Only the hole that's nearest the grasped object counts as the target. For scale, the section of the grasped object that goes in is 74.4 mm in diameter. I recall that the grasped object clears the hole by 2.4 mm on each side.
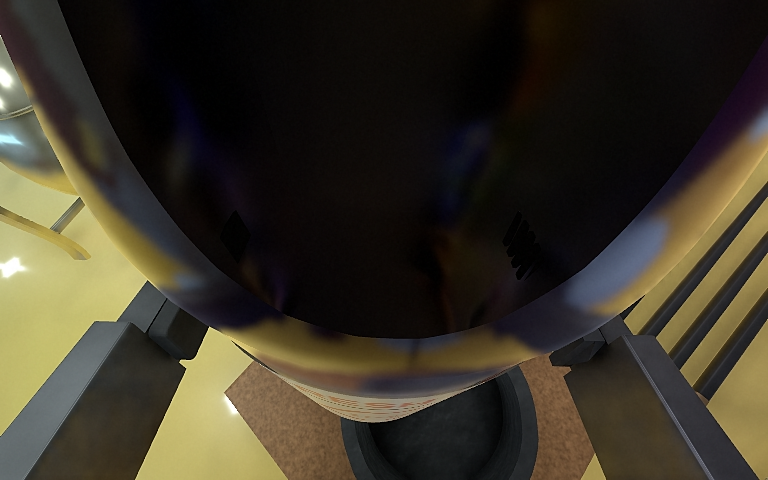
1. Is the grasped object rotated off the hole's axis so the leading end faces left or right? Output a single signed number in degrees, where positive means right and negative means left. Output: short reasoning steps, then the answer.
Leading end at (373, 332)
50 mm back along its center line: (377, 289)
If it were straight, that would be at (350, 317)
The difference has a component of 25.3 px right
At about 2.97 px/mm, that's 25.3 / 2.97 = 8.5 mm
Its tail end leans asin(8.5 / 50) = 10° that way, so its leading end points left
=> -10
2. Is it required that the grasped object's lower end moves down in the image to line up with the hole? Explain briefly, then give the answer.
Leading end at (373, 332), hole at (434, 408)
Gap along the axis ≈ 15.7 mm
Pushed straight in, it lands at (377, 335)
Its miss has a component of 72.3 px up in the image
Scale that way ≈ 2.17 px/mm
Offset = 72.3 / 2.17 = 33.3 mm
=> yes
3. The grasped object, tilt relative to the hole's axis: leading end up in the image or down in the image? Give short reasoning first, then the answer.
Leading end at (373, 332)
50 mm back along its center line: (377, 289)
If it were straight, that would be at (350, 317)
The difference has a component of 27.9 px up in the image
At about 3.03 px/mm, that's 27.9 / 3.03 = 9.2 mm
Its tail end leans asin(9.2 / 50) = 11° that way, so its leading end points down in the image
=> down
